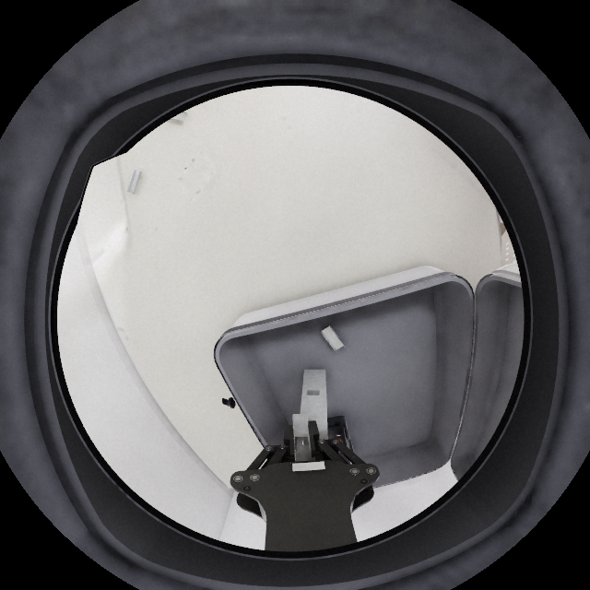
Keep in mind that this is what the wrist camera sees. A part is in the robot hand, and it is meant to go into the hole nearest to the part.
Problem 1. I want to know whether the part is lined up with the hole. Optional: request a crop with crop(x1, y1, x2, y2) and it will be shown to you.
crop(250, 370, 350, 470)
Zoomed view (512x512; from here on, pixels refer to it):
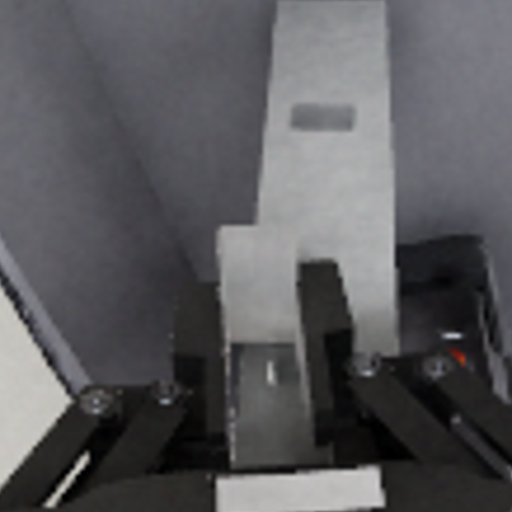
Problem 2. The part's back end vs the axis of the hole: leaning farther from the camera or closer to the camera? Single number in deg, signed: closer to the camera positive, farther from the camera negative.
0
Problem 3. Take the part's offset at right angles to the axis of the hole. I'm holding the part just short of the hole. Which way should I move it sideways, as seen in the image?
Right.
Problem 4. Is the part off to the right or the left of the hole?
It's off to the left.
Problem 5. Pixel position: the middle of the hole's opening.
x=311, y=365
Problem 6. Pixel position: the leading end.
x=262, y=354
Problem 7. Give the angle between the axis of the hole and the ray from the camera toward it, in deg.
36
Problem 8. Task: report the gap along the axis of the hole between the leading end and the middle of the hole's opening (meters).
0.0018
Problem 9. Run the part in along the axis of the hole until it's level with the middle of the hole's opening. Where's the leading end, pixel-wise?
x=262, y=359
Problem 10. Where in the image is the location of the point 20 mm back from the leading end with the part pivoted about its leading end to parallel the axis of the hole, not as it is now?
x=259, y=285
